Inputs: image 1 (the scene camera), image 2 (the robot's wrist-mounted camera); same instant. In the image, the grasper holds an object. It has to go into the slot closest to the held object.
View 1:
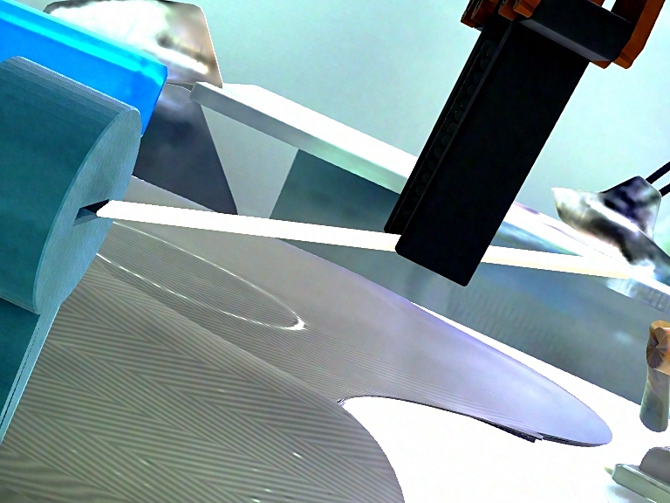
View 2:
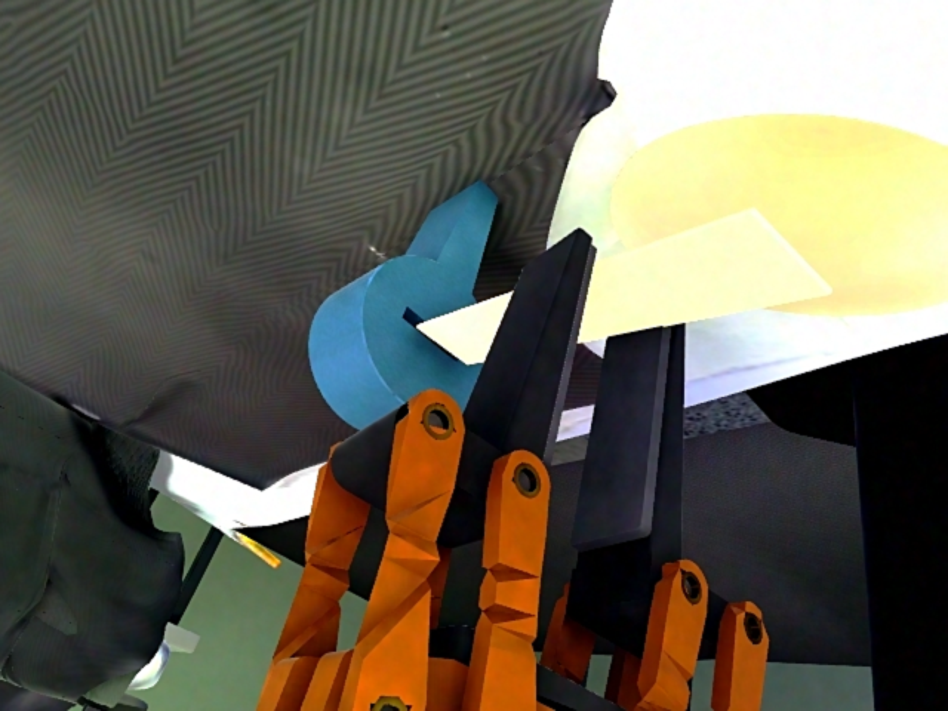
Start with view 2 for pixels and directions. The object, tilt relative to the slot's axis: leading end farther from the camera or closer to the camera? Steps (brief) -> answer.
If it were straight, the object would be seen about 45° from end-on
It's seen about 27° from end-on
Its rear end leans 45 - 27 = 18° closer to the camera, so its leading end points farther from the camera
So: Farther
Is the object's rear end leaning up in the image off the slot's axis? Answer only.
No
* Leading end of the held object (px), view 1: (103, 207)
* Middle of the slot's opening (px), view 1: (91, 212)
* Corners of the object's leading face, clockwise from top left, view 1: (96, 210), (110, 200), (110, 205), (96, 216)
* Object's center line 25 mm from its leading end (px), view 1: (193, 218)
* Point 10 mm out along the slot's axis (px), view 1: (123, 227)
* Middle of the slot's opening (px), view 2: (432, 334)
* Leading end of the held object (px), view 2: (442, 345)
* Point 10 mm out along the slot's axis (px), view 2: (449, 327)
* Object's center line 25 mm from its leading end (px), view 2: (475, 336)
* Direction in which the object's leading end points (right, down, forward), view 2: [-0.48, 0.10, 0.87]
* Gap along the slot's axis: 3.6 mm
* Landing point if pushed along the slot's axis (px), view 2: (436, 347)
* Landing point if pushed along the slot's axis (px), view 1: (92, 202)
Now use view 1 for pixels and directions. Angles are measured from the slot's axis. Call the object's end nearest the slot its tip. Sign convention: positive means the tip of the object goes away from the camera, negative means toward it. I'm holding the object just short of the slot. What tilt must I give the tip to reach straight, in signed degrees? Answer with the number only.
4
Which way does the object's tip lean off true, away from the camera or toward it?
Toward
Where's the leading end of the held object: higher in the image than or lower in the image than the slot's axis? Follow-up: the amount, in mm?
2.6 mm higher
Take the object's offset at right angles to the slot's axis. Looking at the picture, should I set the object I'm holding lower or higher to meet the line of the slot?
lower
